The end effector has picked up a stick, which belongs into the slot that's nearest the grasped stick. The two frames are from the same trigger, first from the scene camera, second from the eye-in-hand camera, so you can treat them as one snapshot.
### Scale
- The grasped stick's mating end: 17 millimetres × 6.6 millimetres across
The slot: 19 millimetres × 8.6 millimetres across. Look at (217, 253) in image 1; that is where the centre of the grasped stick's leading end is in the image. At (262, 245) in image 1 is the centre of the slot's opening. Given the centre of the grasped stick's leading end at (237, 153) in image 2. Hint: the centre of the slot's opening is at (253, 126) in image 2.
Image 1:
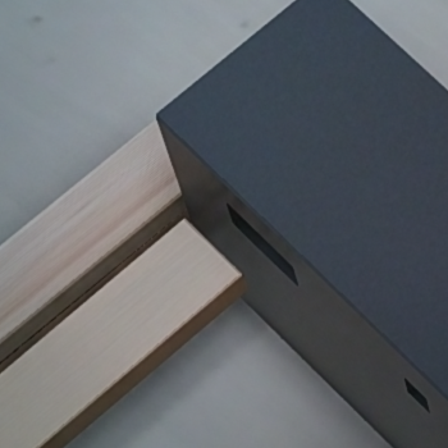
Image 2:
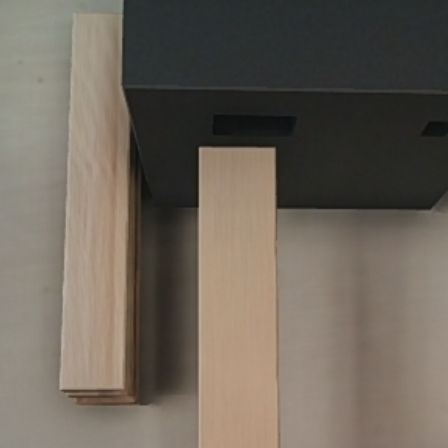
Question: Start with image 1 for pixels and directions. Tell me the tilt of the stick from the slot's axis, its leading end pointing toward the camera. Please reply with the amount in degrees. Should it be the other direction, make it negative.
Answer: 1
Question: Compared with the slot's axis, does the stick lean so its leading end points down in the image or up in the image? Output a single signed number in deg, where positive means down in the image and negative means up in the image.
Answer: 0
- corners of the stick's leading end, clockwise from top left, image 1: (184, 216), (243, 274), (250, 290), (191, 232)
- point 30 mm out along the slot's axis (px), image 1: (138, 348)
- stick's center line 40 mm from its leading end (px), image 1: (50, 394)
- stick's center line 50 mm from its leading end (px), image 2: (238, 374)
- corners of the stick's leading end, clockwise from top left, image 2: (198, 145), (276, 145), (273, 159), (200, 159)
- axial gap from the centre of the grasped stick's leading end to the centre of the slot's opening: 7.4 mm
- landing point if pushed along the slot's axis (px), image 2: (237, 122)
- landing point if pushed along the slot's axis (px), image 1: (247, 227)
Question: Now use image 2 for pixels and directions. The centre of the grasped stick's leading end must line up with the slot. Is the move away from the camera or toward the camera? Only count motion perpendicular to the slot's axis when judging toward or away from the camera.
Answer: away
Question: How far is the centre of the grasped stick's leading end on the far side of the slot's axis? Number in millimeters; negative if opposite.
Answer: -1.8
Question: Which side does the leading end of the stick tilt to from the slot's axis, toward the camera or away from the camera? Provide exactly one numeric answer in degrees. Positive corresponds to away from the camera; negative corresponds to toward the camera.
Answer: -1
